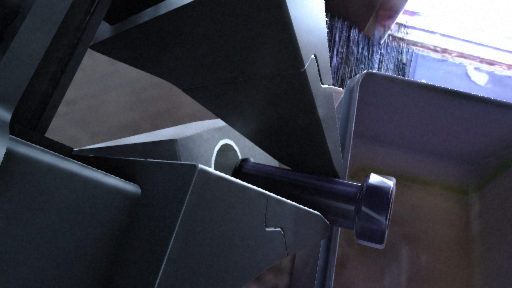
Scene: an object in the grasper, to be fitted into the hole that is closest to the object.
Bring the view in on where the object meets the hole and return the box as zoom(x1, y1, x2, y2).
zoom(190, 38, 440, 288)
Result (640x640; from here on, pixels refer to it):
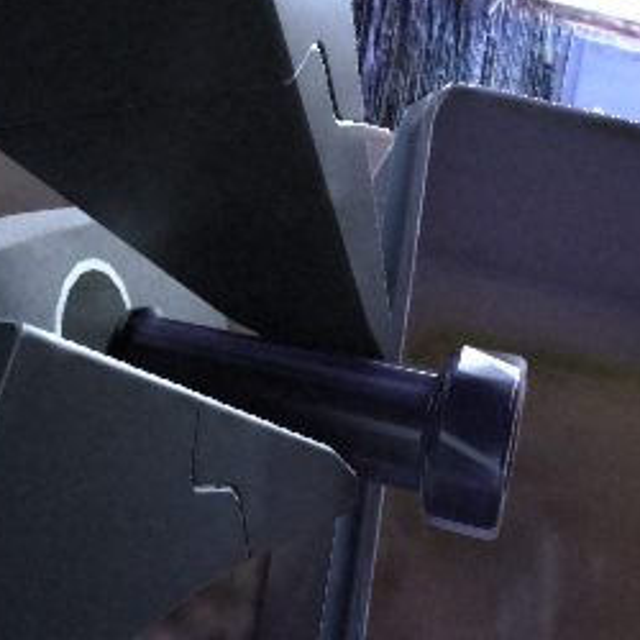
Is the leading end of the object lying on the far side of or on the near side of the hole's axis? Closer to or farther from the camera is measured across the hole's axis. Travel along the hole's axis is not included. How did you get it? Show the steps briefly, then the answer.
Leading end at (127, 365), hole at (99, 341)
Gap along the axis ≈ 2.9 mm
Pushed straight in, it lands at (107, 366)
Its miss has a component of 7.1 px to the far side
Scale that way ≈ 3.85 px/mm
Offset = 7.1 / 3.85 = 1.8 mm
=> far side
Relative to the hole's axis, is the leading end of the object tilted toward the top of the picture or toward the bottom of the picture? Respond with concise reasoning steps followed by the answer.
Leading end at (127, 365)
30 mm back along its center line: (363, 417)
If it were straight, that would be at (364, 354)
The difference has a component of 63.6 px toward the bottom of the picture
At about 8.97 px/mm, that's 63.6 / 8.97 = 7.1 mm
Its back end leans asin(7.1 / 30) = 14° that way, so its leading end points toward the top of the picture
=> up
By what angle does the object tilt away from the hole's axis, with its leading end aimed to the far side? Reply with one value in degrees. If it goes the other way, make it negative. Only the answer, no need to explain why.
-1
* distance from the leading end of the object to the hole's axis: 3.7 mm
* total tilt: 14 degrees
